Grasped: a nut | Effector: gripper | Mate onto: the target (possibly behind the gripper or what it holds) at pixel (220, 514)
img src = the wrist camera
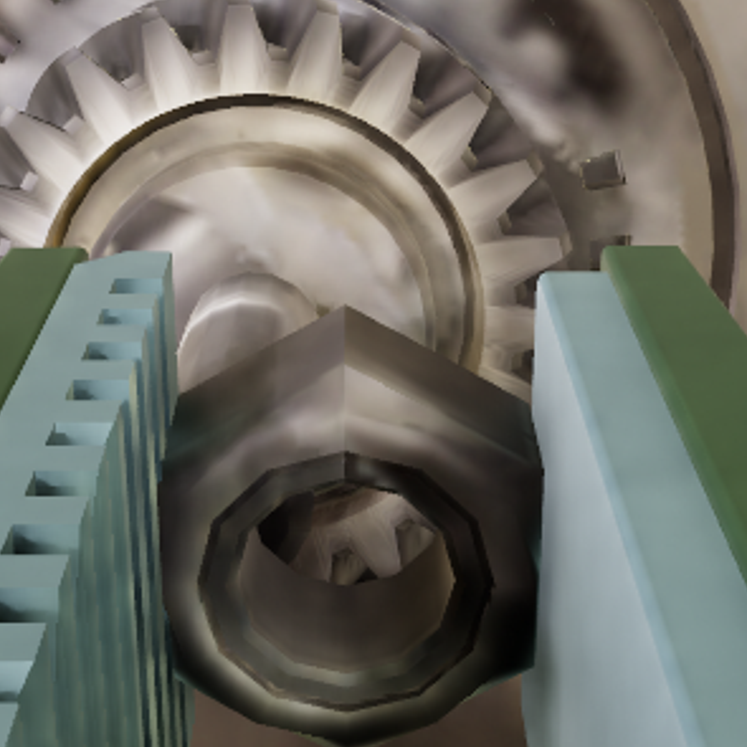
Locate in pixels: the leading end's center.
(346, 498)

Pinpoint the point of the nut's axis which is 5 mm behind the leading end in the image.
(346, 549)

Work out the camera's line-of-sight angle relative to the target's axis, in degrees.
21

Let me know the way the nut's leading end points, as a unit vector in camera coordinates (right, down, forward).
[-0.01, -0.44, 0.90]

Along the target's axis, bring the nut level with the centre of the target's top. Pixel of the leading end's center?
(346, 478)

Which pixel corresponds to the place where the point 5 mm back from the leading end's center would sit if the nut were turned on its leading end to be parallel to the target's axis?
(346, 536)

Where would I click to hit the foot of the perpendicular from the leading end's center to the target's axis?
(215, 535)

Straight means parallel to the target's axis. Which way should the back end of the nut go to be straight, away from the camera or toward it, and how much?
Toward the camera, 7 degrees.

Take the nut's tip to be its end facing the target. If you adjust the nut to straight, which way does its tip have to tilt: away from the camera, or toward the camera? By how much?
Away from the camera, 7 degrees

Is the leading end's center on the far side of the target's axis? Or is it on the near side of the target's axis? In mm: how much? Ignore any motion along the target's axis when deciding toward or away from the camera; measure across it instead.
2.5 mm to the near side

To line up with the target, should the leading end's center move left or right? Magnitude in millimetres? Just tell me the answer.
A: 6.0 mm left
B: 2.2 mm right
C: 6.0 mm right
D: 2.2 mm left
A

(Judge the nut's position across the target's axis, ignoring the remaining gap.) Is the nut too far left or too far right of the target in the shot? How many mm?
Right, 6.0 mm
